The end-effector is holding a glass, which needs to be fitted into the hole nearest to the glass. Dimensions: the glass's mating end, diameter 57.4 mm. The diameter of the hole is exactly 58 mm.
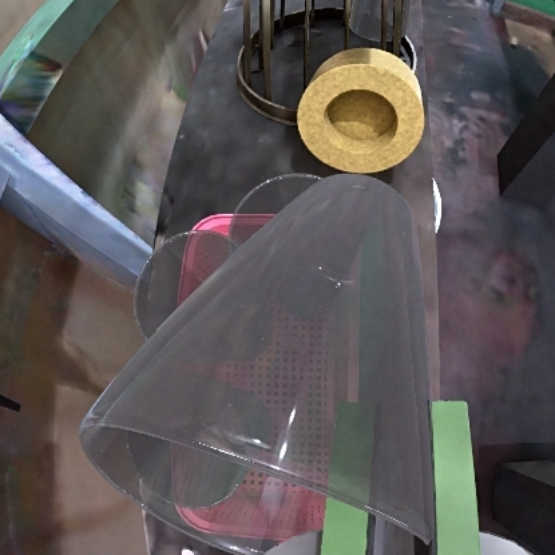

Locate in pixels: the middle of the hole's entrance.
(360, 122)
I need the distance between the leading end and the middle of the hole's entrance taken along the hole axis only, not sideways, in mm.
150.9 mm
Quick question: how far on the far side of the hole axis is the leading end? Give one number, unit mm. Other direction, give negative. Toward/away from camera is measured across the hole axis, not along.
-26.2
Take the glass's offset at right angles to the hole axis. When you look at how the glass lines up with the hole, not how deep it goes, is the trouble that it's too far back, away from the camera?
No
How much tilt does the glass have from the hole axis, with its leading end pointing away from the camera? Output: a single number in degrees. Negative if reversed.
16
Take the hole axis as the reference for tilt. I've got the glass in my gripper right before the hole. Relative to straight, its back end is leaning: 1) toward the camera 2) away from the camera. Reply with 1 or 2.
1
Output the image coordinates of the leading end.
(353, 232)
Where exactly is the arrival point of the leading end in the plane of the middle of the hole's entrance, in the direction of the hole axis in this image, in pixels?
(371, 93)
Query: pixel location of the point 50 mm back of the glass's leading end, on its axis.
(324, 305)
